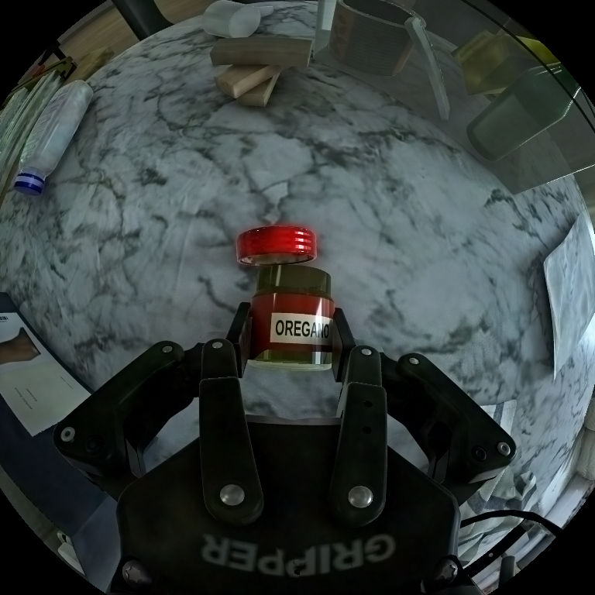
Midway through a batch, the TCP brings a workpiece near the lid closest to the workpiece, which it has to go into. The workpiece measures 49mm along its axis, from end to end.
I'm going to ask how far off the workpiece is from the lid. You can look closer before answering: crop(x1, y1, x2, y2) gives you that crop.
crop(180, 240, 380, 440)
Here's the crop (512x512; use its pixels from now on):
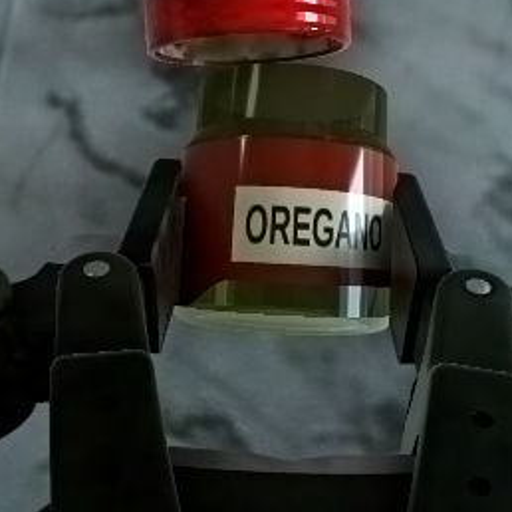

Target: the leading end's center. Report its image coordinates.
(293, 95)

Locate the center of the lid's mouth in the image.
(248, 50)

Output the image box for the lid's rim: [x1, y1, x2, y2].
[154, 32, 344, 65]

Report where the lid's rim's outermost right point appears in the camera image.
(343, 46)

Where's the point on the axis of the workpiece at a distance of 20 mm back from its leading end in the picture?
(288, 188)

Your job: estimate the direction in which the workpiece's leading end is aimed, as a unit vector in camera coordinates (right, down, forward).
[0.04, -0.97, 0.23]

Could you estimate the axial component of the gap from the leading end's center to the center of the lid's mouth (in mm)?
10.1

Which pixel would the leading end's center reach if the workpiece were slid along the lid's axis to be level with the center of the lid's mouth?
(290, 48)

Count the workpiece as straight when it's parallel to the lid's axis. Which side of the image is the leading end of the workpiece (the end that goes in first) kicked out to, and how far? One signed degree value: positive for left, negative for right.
-6°

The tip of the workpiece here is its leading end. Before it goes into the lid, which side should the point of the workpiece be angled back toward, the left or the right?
It should be angled back toward the left.

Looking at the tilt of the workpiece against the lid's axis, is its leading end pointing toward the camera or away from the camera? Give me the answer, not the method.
Away

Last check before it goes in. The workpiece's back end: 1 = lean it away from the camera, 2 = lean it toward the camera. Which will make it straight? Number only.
1

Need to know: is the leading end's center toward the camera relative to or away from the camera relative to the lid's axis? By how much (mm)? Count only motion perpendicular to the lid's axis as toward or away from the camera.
Hard to tell from this view: probably between 3.0 mm toward and 8.0 mm away. I'd look again from closer, or from another side.
